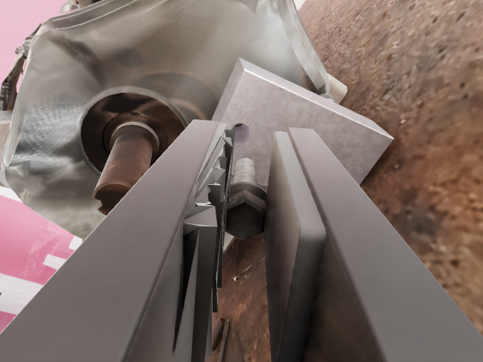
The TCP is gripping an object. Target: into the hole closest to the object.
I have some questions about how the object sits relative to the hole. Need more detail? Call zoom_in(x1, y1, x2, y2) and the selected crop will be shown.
zoom_in(160, 70, 330, 240)
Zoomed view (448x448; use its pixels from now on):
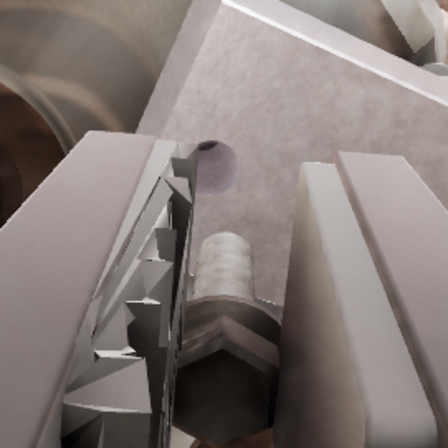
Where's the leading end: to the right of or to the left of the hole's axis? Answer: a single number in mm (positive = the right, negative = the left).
-0.9
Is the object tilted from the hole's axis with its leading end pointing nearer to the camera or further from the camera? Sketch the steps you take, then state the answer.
If it were straight, the object would be seen about 30° from end-on
It's seen about 21° from end-on
Its back end leans 30 - 21 = 9° nearer to the camera, so its leading end points further from the camera
So: Further
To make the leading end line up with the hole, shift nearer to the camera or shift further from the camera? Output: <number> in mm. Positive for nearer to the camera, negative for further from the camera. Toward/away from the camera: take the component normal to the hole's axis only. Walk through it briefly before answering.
Leading end at (225, 258), hole at (210, 168)
Gap along the axis ≈ 24.0 mm
Pushed straight in, it lands at (208, 186)
Its miss has a component of 16.8 px further from the camera
Scale that way ≈ 5.74 px/mm
Offset = 16.8 / 5.74 = 2.9 mm
So: 2.9
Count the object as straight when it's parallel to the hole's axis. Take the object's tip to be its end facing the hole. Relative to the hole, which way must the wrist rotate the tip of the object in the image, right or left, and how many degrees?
Left, 5 degrees
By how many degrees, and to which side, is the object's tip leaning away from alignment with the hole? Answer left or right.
5 degrees, right
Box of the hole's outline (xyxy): [180, 140, 240, 196]
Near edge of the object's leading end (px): (219, 232)
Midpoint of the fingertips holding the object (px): (233, 289)
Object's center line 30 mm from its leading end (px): (221, 362)
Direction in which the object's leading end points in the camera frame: [0.02, -0.40, 0.92]
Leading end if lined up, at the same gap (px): (227, 239)
